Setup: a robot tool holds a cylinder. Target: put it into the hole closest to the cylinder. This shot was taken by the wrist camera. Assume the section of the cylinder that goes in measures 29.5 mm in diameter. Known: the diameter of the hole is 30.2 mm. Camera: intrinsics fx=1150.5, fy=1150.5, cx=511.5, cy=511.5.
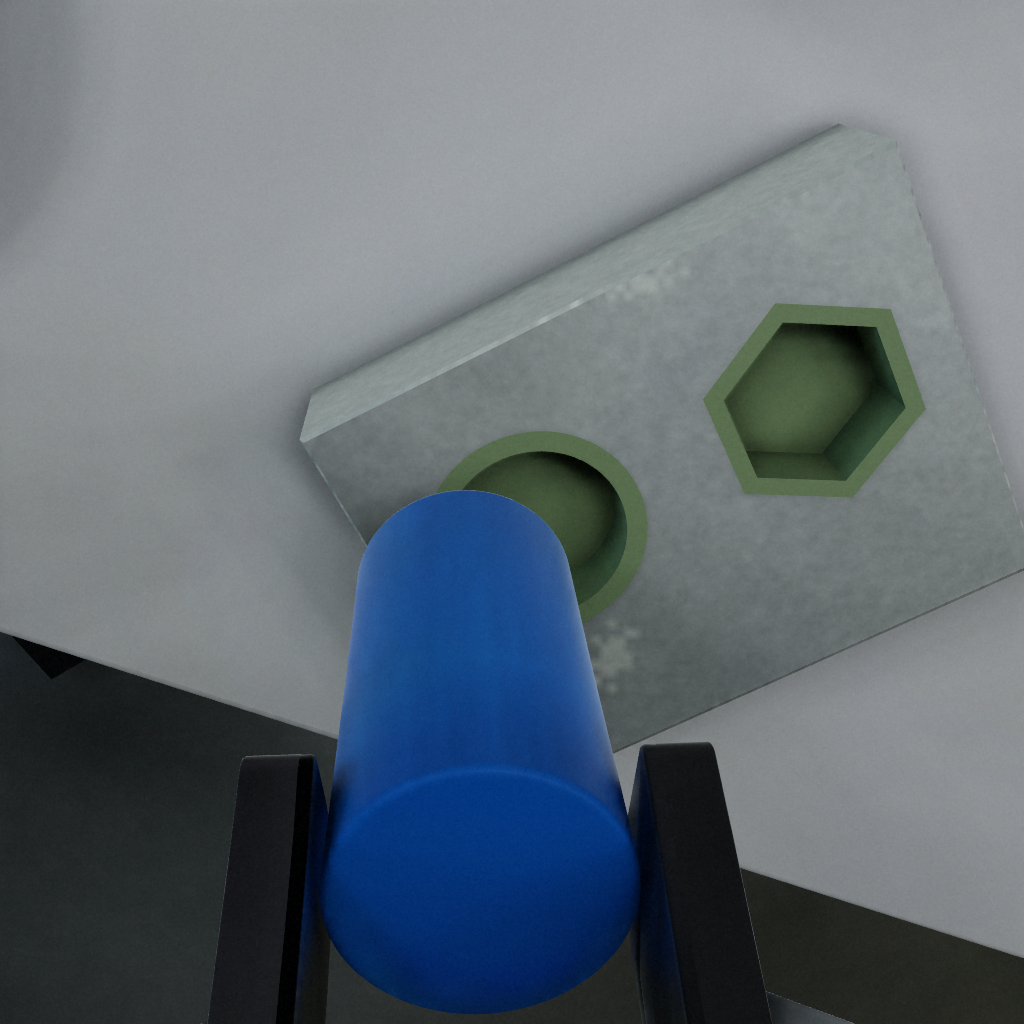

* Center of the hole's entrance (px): [536, 536]
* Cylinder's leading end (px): [464, 585]
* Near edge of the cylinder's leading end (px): [447, 489]
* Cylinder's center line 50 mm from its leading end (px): [474, 827]
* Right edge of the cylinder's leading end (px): [570, 570]
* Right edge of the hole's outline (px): [627, 523]
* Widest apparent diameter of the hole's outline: 182 px
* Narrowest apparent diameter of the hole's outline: 163 px
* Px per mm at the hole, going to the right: 6.0
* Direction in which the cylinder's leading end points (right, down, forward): [-0.06, -0.42, 0.91]
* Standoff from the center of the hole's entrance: 29.9 mm
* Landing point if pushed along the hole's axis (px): [457, 500]
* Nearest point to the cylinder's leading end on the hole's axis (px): [556, 626]
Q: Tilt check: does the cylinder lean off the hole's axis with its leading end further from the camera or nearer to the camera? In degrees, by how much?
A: Nearer, 0.8°
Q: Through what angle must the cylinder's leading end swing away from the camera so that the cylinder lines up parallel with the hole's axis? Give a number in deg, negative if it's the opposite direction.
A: 0.8
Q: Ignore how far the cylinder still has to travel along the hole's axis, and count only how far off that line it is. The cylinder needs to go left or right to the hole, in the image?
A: Right
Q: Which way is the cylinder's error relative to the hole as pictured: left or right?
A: Left
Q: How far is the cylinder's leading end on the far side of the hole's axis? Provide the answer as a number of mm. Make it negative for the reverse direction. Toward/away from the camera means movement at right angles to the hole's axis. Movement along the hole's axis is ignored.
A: -8.6
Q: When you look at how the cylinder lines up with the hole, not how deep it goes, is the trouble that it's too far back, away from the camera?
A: No
